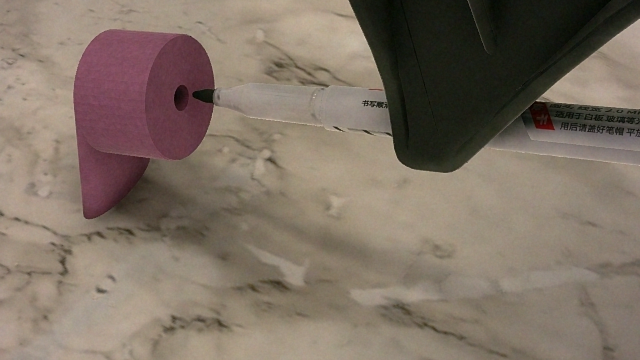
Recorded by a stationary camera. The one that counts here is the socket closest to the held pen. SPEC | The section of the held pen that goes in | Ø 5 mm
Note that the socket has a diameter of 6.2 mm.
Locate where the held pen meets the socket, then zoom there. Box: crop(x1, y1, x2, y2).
crop(150, 20, 320, 190)
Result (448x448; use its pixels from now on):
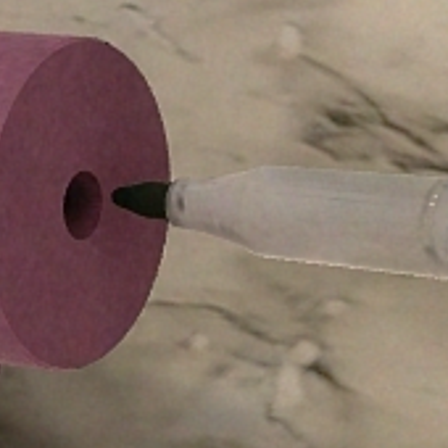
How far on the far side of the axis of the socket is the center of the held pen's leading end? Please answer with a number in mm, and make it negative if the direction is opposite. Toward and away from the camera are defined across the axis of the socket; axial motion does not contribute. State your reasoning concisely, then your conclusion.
Leading end at [112, 196], socket at [82, 205]
Gap along the axis ≈ 0.5 mm
Pushed straight in, it lands at [108, 195]
Its miss has a component of 24.5 px further from the camera
Scale that way ≈ 6.16 px/mm
Offset = 24.5 / 6.16 = 4.0 mm
Answer: 4.0
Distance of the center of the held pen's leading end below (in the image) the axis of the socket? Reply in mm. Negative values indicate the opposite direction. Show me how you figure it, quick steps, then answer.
Leading end at [112, 196], socket at [82, 205]
Gap along the axis ≈ 0.5 mm
Pushed straight in, it lands at [108, 195]
Its miss has a component of 12.1 px toward the top of the picture
Scale that way ≈ 11.19 px/mm
Offset = 12.1 / 11.19 = 1.1 mm
Answer: -1.1
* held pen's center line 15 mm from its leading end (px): [256, 209]
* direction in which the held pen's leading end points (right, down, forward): [-0.89, -0.11, 0.45]
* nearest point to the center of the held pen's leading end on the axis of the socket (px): [87, 205]
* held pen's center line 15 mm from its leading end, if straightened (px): [256, 210]
